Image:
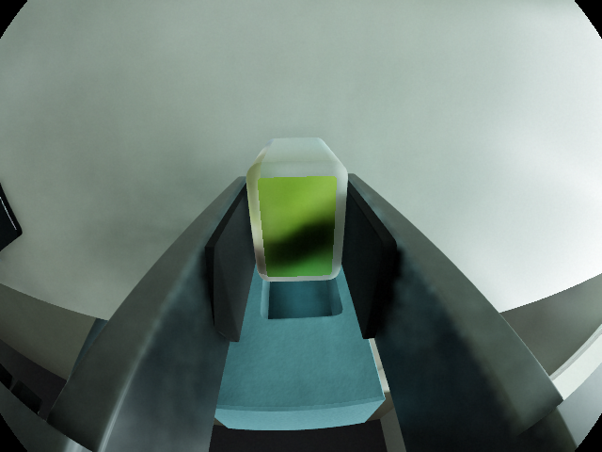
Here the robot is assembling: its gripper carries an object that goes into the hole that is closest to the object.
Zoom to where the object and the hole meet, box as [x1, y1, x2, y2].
[160, 90, 430, 360]
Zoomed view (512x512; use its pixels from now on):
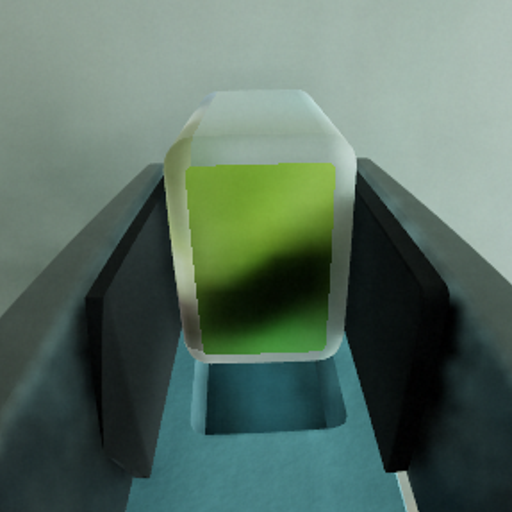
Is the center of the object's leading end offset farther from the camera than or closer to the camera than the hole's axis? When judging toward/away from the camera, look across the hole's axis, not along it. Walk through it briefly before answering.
Leading end at (261, 287), hole at (262, 336)
Gap along the axis ≈ 17.6 mm
Pushed straight in, it lands at (262, 341)
Its miss has a component of 4.7 px closer to the camera
Scale that way ≈ 2.47 px/mm
Offset = 4.7 / 2.47 = 1.9 mm
=> closer
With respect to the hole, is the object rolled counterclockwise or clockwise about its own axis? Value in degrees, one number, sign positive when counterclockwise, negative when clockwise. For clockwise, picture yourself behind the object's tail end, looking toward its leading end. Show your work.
Across its leading end, its midline runs from (205, 288) to (317, 285)
Matched to the hole, that would run from (205, 289) to (317, 284)
So it's rolled about 1° clockwise
=> -1
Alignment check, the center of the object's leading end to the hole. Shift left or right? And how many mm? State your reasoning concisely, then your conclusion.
Leading end at (261, 287), hole at (262, 336)
Gap along the axis ≈ 17.6 mm
Pushed straight in, it lands at (262, 341)
Its miss has a component of 0.1 px right
Scale that way ≈ 3.74 px/mm
Offset = 0.1 / 3.74 = 0.0 mm
=> 0.0 mm
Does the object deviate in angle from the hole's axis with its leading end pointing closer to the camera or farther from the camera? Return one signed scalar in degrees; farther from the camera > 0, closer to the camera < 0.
-3
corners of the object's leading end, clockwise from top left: (213, 237), (305, 235), (336, 363), (193, 368)
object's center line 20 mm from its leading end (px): (259, 210)
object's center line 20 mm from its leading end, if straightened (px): (260, 213)
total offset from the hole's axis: 1.9 mm
